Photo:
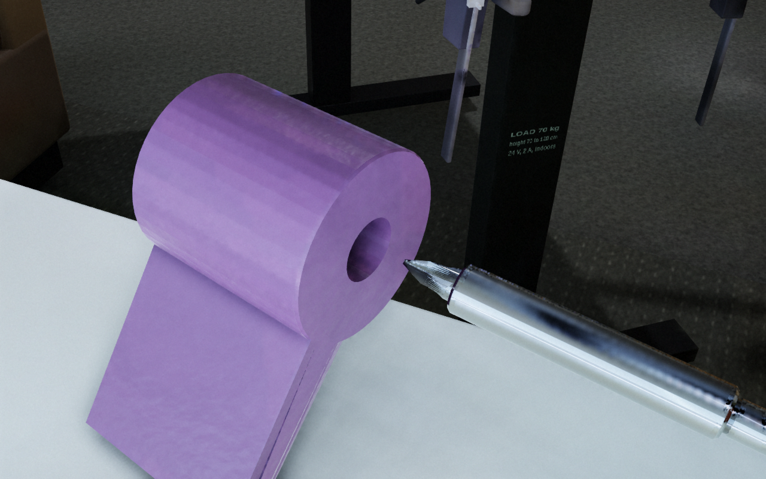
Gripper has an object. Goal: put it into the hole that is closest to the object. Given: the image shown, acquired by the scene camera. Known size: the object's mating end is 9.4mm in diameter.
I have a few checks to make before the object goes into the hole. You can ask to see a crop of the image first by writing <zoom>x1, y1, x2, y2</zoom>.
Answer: <zoom>250, 100, 590, 440</zoom>
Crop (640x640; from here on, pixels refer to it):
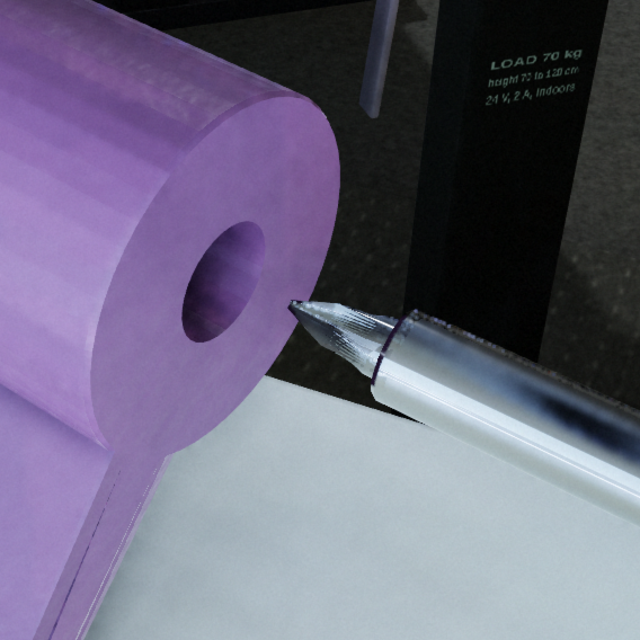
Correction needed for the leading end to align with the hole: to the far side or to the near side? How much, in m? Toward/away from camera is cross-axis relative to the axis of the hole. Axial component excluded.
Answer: Far side, 0.0041 m
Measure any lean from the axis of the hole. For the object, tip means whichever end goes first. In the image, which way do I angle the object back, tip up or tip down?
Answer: Tip up
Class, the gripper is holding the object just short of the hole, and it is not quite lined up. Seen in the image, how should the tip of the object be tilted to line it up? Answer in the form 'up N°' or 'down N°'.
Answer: up 2°
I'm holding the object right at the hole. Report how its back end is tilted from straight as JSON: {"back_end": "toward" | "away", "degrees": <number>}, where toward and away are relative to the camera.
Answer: {"back_end": "away", "degrees": 8}
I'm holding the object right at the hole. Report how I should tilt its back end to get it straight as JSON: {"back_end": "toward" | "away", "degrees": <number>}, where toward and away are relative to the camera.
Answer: {"back_end": "toward", "degrees": 8}
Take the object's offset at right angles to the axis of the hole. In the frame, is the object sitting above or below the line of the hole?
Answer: Above
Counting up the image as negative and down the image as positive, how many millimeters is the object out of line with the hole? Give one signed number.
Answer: -1.1 mm
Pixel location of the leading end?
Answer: (290, 304)
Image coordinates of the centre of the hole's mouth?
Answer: (224, 282)
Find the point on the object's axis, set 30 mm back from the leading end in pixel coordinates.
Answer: (580, 440)
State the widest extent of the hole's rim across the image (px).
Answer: 133 px
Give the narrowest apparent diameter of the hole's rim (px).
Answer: 62 px
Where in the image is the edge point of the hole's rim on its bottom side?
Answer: (193, 341)
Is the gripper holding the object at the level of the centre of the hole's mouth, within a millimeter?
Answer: No
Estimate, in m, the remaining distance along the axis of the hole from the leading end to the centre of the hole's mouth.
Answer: 0.0096 m
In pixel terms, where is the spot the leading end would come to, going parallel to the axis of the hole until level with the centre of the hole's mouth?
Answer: (212, 263)
